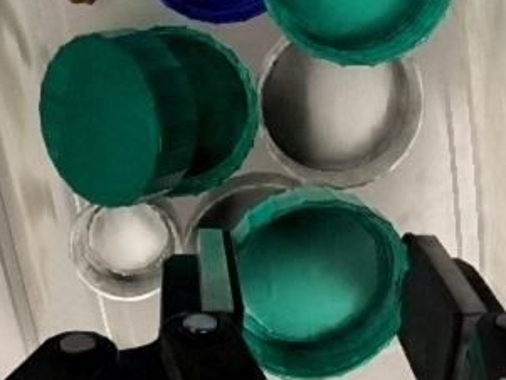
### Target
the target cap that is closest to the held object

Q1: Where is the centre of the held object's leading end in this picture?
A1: (309, 271)

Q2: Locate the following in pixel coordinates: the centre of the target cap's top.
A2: (262, 261)

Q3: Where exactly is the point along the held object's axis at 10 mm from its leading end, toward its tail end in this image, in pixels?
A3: (316, 292)

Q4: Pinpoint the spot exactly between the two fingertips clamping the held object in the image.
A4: (310, 277)

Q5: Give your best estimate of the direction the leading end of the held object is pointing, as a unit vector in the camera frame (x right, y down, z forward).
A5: [0.01, -0.34, 0.94]

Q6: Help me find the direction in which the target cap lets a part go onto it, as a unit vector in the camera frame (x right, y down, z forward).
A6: [0.05, -0.30, 0.95]

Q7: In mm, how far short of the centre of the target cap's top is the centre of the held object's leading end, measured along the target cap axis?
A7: 21 mm

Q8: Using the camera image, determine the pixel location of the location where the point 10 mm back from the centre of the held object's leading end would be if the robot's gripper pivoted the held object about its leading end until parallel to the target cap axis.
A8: (314, 290)

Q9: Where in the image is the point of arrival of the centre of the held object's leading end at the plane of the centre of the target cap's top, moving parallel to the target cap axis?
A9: (299, 239)

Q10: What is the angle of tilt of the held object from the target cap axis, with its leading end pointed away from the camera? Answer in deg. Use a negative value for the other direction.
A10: -2.6

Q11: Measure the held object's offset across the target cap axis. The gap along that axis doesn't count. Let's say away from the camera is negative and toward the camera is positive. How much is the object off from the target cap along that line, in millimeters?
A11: +4 mm

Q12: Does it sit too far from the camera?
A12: No.
